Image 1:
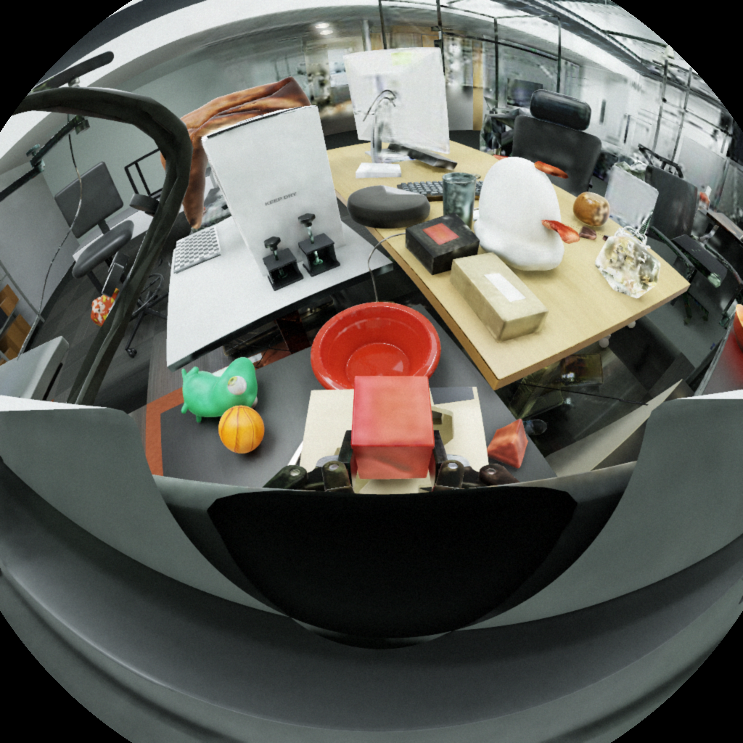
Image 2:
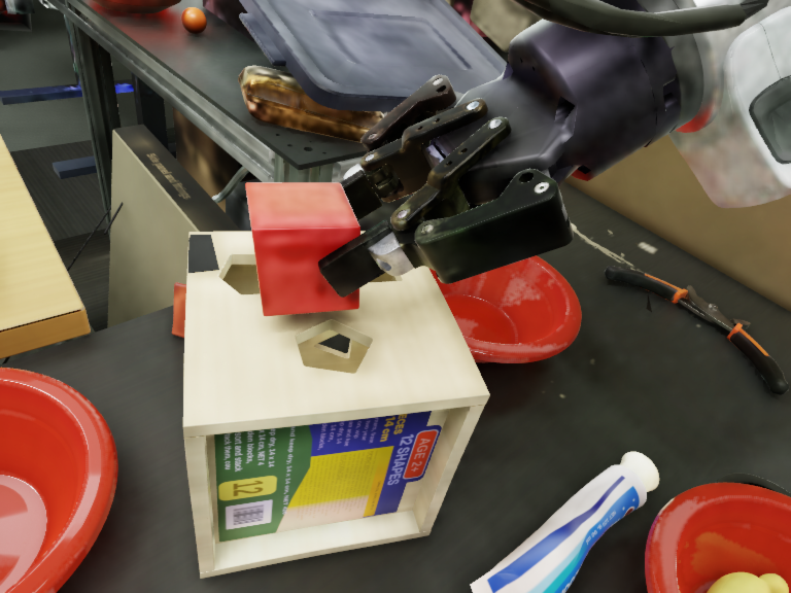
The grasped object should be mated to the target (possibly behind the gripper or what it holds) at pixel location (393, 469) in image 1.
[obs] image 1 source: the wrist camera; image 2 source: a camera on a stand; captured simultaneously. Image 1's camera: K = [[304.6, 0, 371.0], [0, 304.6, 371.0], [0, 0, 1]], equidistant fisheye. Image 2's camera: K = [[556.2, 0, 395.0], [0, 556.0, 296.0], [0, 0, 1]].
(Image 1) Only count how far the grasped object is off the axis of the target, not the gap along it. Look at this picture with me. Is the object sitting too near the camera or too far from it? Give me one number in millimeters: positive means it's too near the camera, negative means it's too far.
-11.2 mm
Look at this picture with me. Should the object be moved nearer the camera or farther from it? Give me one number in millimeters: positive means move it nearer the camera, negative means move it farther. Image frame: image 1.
+11.2 mm
